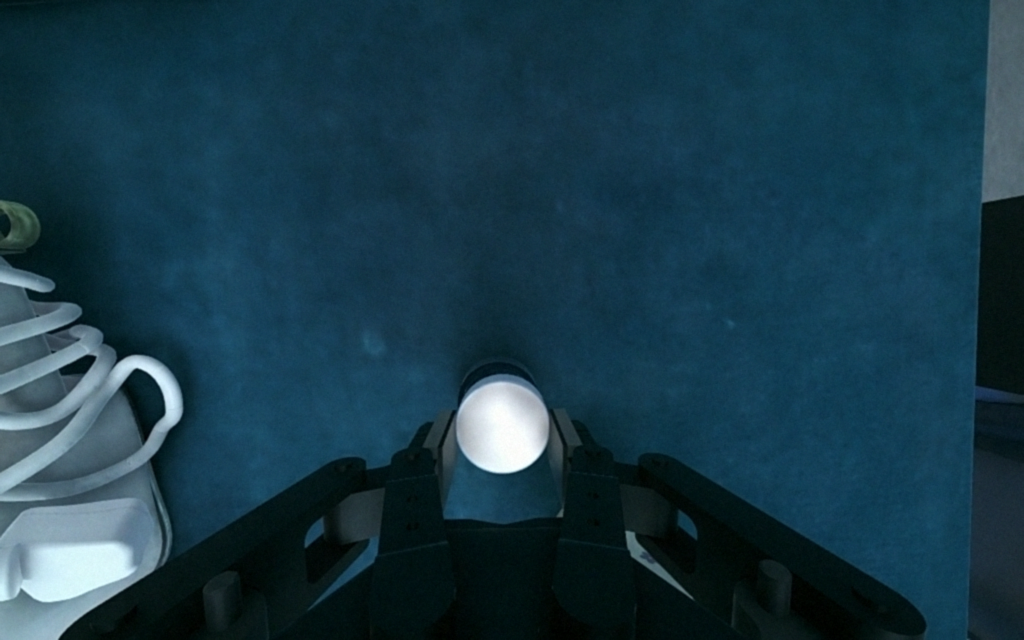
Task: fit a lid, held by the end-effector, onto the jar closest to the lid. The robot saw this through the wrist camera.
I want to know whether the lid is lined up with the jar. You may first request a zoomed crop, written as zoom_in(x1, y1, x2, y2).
zoom_in(440, 330, 580, 470)
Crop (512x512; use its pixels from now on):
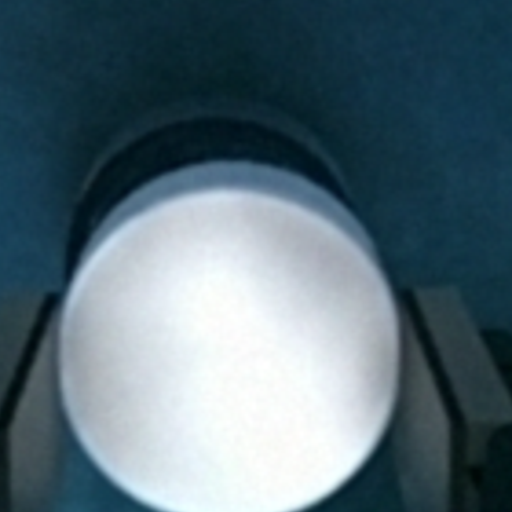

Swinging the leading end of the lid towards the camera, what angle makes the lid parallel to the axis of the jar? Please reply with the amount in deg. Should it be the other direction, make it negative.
0

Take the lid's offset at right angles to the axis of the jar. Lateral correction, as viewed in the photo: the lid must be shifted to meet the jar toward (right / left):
Left

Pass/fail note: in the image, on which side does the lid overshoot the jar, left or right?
Right

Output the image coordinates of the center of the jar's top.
(214, 293)

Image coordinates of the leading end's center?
(230, 321)

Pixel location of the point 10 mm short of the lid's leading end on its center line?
(230, 351)

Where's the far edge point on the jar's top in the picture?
(216, 429)

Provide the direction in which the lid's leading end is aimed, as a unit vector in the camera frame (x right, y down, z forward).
[-0.02, -0.08, 1.00]

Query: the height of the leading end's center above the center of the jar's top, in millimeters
8.9 mm

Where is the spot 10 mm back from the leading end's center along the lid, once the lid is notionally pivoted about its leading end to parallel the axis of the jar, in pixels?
(231, 351)

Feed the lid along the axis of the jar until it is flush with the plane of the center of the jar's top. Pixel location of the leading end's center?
(229, 296)

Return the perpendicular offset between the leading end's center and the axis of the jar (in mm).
2.0 mm
